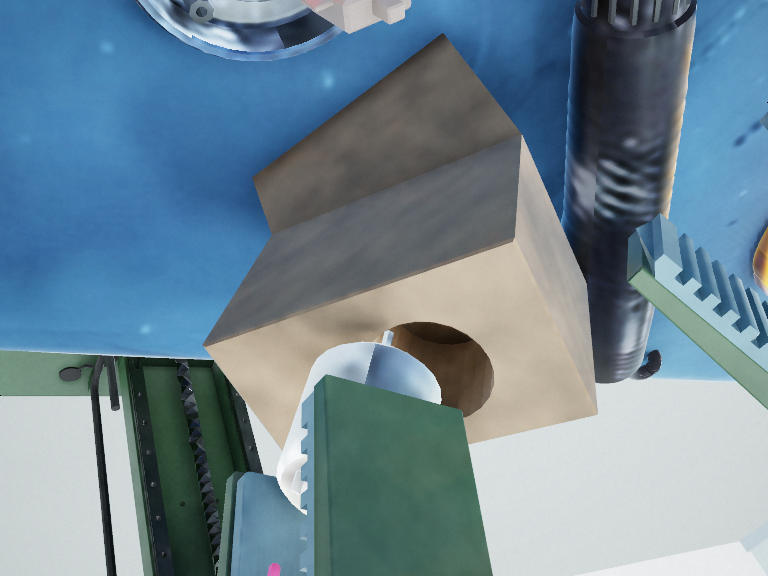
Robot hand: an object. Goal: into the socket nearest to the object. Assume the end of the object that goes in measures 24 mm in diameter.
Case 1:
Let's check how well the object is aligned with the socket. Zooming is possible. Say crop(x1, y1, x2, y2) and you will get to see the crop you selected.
crop(190, 160, 590, 560)
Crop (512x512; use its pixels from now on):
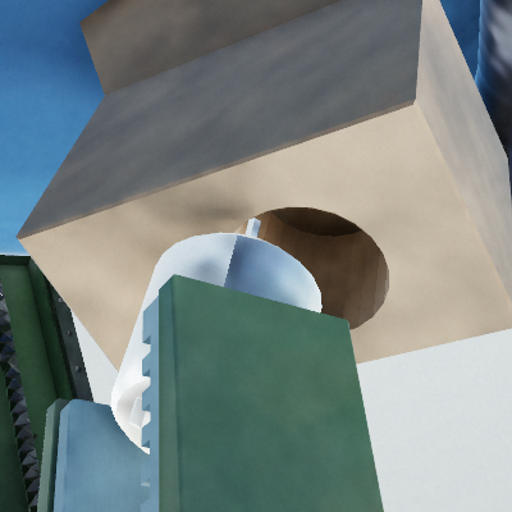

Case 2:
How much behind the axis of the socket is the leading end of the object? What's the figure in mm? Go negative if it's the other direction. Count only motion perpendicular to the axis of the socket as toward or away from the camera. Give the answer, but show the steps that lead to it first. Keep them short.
Leading end at [254, 222], socket at [305, 274]
Gap along the axis ≈ 2.1 mm
Pushed straight in, it lands at [257, 214]
Its miss has a component of 47.1 px toward the viewer
Scale that way ≈ 4.95 px/mm
Offset = 47.1 / 4.95 = 9.5 mm
=> -9.5

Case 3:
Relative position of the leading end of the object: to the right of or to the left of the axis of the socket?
Left

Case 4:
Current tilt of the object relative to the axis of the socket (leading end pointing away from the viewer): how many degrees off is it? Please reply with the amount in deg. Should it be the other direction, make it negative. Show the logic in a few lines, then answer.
Leading end at [254, 222]
10 mm back along its center line: [242, 271]
If it were straight, that would be at [242, 264]
The difference has a component of 7.5 px away from the viewer
At about 5.26 px/mm, that's 7.5 / 5.26 = 1.4 mm
Its back end leans asin(1.4 / 10) = 8° that way, so its leading end points toward the viewer
=> -8
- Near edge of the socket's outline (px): [322, 209]
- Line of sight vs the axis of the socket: 41°
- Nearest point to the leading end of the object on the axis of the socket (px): [303, 283]
